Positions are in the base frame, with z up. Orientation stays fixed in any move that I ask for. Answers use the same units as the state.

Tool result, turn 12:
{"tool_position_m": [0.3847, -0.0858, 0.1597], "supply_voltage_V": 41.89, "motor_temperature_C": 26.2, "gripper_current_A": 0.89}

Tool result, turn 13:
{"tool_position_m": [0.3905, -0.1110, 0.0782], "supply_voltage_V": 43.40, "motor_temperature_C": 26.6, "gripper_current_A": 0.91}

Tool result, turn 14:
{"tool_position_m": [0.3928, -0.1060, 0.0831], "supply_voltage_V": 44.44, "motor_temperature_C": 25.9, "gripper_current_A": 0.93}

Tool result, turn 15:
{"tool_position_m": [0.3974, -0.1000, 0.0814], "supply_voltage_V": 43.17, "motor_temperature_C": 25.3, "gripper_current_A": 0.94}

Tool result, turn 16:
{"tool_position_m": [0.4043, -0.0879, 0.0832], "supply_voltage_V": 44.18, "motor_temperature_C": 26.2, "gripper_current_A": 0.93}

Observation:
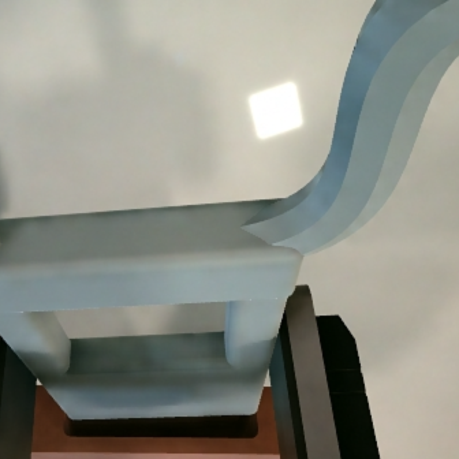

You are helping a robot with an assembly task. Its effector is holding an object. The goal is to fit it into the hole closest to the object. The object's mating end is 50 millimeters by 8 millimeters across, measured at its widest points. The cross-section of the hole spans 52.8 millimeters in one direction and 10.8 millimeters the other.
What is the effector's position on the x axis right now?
0.4043

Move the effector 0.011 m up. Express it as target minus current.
[0.0000, 0.0000, 0.0110]
